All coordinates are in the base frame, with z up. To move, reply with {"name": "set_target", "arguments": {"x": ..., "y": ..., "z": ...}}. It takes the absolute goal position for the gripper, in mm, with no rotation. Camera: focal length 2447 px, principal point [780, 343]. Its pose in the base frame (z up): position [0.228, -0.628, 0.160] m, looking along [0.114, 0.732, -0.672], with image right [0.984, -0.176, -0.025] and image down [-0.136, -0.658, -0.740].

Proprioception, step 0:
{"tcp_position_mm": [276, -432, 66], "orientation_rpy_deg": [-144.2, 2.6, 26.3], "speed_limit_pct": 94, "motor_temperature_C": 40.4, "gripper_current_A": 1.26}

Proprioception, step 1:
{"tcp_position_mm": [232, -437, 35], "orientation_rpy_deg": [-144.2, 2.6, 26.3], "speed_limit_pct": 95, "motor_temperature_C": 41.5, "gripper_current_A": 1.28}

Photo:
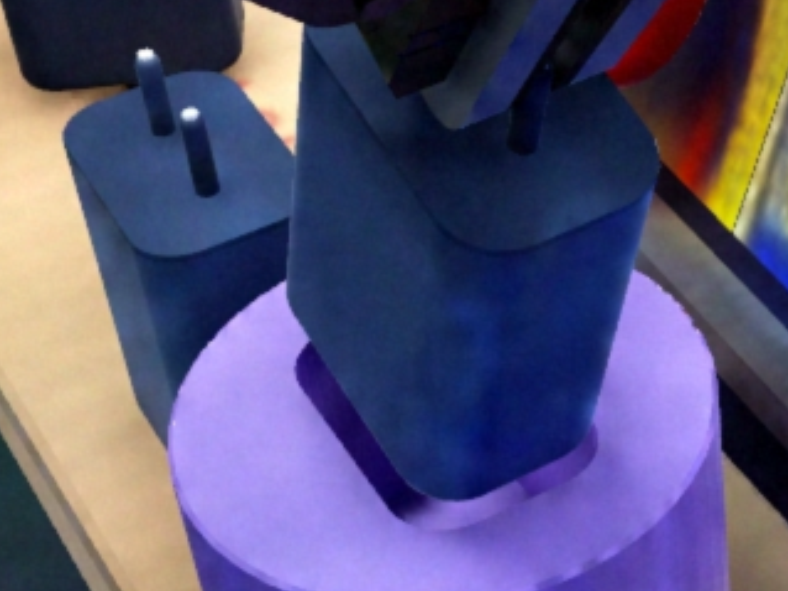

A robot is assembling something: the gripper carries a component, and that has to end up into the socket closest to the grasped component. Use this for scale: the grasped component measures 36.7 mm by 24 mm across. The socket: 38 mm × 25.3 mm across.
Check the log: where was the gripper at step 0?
[276, -432, 66]

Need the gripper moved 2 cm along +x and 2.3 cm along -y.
{"name": "set_target", "arguments": {"x": 252, "y": -460, "z": 35}}

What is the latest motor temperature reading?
41.5 C

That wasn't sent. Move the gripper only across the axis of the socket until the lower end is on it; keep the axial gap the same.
{"name": "set_target", "arguments": {"x": 232, "y": -437, "z": 35}}
